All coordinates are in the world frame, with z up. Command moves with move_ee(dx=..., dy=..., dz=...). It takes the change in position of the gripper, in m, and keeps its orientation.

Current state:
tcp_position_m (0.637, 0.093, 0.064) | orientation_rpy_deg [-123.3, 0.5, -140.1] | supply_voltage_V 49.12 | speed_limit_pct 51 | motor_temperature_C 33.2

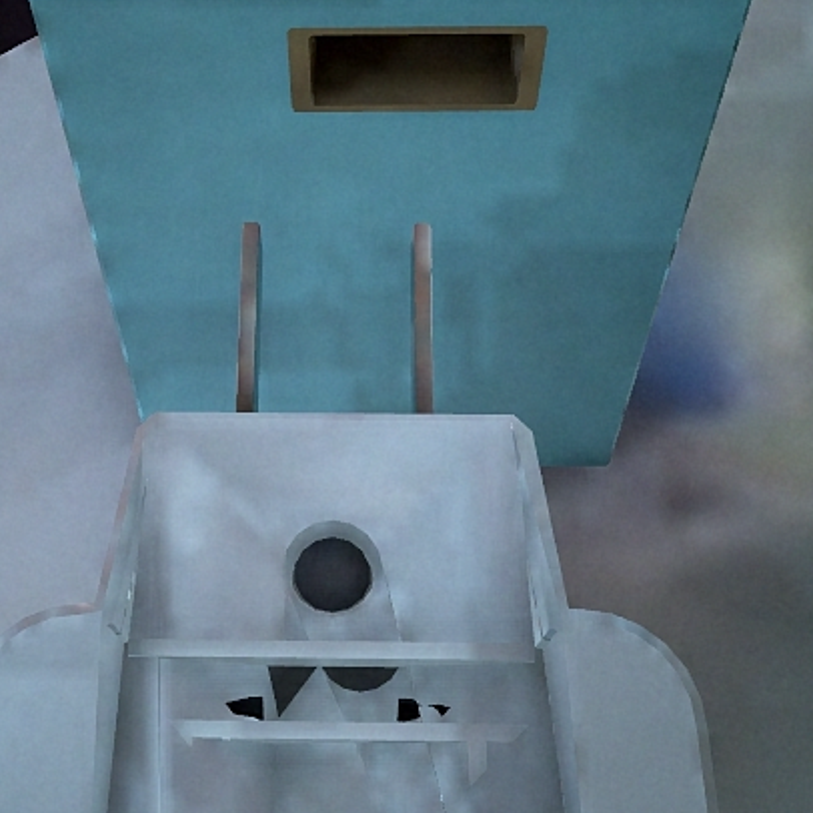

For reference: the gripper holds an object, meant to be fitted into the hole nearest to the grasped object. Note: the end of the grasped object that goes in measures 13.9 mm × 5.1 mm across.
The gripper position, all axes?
(0.637, 0.093, 0.064)
